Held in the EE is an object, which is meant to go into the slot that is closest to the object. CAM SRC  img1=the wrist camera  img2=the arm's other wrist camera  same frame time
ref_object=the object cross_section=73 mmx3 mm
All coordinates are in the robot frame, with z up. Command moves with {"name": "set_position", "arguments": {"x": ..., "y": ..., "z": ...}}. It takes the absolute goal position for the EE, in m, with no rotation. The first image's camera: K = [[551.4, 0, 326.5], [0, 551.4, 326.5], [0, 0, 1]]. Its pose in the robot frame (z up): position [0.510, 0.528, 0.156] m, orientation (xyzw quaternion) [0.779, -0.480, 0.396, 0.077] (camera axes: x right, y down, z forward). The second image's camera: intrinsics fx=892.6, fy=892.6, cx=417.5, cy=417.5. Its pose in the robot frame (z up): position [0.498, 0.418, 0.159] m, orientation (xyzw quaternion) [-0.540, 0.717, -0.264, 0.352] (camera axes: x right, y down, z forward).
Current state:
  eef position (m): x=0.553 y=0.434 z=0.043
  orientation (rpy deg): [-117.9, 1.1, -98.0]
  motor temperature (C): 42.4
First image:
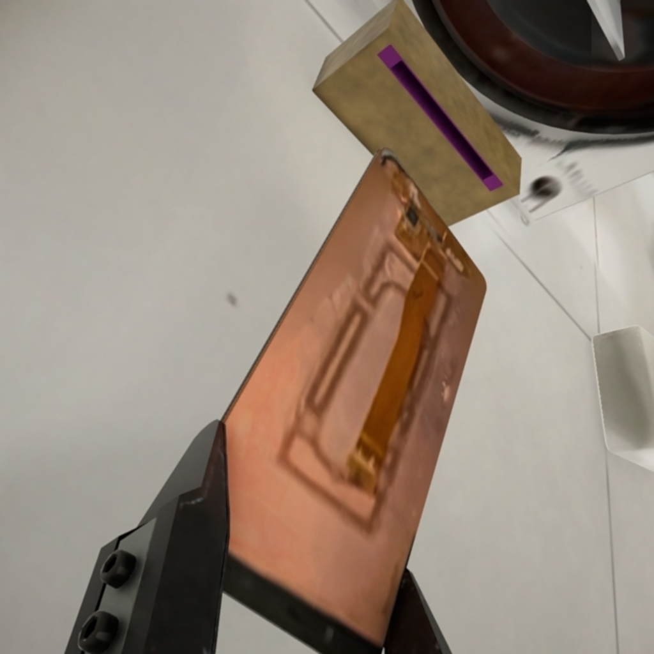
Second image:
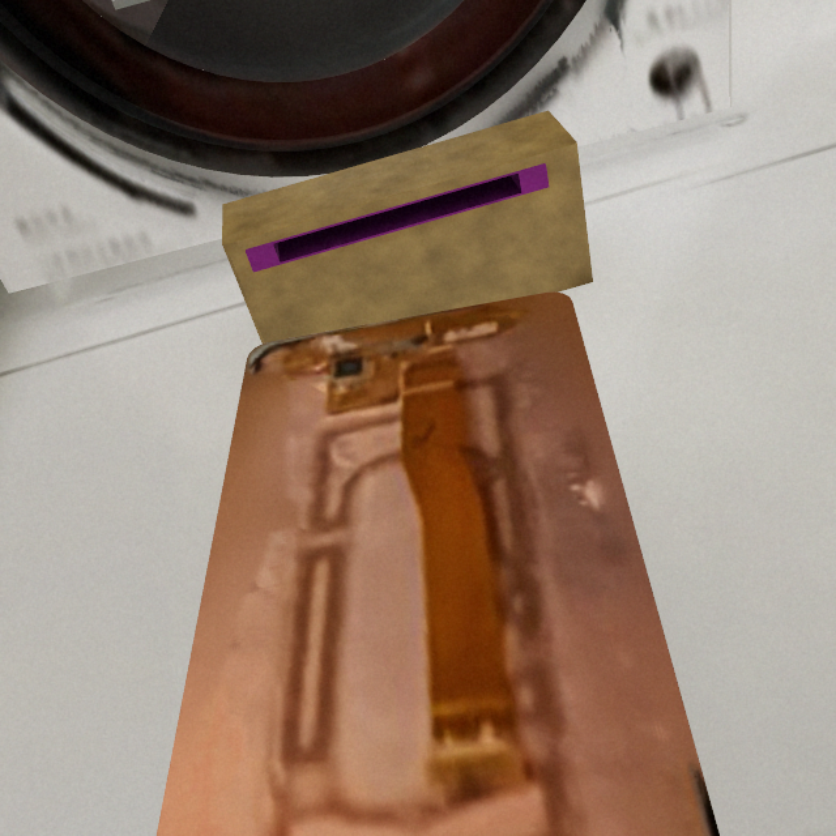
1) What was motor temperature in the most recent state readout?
42.4 C
